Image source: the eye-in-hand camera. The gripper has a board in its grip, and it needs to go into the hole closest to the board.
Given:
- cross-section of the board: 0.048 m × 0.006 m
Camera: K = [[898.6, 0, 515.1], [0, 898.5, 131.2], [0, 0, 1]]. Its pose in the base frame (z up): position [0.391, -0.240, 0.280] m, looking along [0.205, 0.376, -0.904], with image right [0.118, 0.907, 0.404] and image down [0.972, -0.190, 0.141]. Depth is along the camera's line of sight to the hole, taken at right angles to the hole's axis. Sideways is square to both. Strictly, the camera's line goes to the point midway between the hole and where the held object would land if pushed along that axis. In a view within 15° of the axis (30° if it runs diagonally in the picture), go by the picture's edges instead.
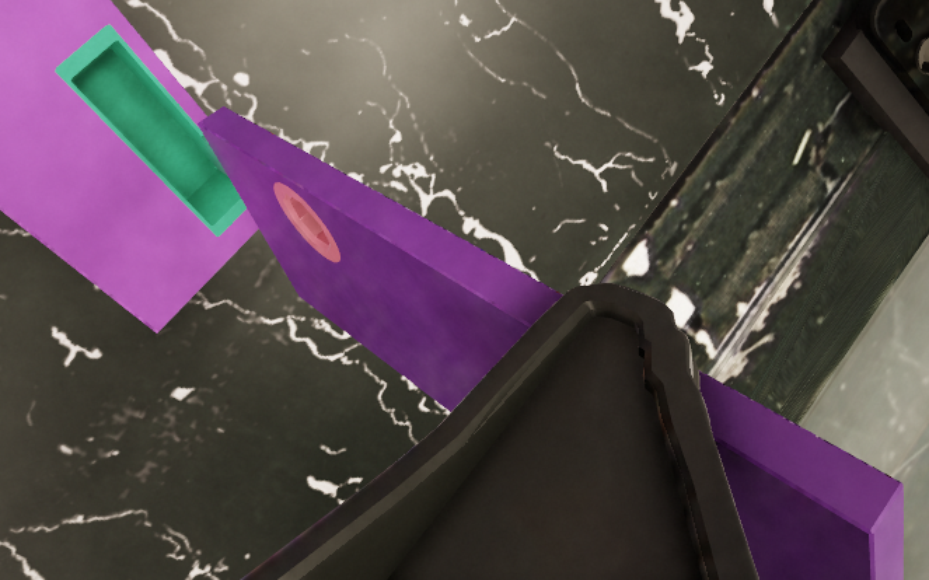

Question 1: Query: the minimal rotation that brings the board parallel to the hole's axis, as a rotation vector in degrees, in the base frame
[-5, 7, -1]

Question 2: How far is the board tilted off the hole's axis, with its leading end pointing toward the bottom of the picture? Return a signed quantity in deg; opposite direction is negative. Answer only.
1

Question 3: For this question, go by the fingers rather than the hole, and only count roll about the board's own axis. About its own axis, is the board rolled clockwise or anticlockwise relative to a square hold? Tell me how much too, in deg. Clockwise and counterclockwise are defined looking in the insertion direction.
1° clockwise

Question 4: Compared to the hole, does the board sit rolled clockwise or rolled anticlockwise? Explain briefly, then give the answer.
Across its leading end, its midline runs from [251, 216] to [275, 198]
Matched to the hole, that would run from [252, 218] to [274, 196]
So it's rolled about 10° clockwise
Final answer: Clockwise

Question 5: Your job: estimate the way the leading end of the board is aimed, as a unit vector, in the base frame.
[-0.22, -0.32, -0.92]

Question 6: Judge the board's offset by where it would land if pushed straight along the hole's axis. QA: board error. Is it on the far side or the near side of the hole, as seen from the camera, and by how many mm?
Far side, 1.8 mm

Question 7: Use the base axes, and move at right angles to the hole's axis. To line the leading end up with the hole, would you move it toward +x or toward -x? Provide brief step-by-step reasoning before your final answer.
Move toward the bottom of the picture ≈ 0.2 mm, along [0.66, -0.75, 0.09]
Move further from the camera ≈ -1.8 mm, along [0.68, 0.54, -0.50]
x: 0.2 × 0.66 + -1.8 × 0.68 = -1.1 mm
Final answer: -x

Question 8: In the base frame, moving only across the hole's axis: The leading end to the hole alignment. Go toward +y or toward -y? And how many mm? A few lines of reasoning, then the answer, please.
Move toward the bottom of the picture ≈ 0.2 mm, along [0.66, -0.75, 0.09]
Move further from the camera ≈ -1.8 mm, along [0.68, 0.54, -0.50]
y: 0.2 × -0.75 + -1.8 × 0.54 = -1.1 mm
Final answer: 1.1 mm -y

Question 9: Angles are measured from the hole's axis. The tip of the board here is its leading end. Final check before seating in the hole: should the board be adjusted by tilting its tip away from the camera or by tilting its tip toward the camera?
It should be adjusted by tilting its tip 8° toward the camera.

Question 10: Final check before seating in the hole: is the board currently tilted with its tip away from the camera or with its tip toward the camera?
It is tilted with its tip 8° away from the camera.

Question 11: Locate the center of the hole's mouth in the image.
[169, 141]

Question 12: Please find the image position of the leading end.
[263, 207]

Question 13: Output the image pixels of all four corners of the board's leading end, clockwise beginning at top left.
[196, 123], [223, 105], [320, 278], [299, 296]

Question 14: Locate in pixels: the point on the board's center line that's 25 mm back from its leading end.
[332, 254]

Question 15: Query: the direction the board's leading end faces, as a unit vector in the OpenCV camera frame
[-0.69, -0.28, 0.67]

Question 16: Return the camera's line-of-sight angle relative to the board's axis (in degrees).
37

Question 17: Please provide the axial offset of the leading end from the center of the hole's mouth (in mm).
33.6

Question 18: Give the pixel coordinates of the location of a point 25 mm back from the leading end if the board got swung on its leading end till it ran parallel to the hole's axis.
[342, 263]

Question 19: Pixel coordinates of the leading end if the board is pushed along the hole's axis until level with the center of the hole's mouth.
[175, 144]
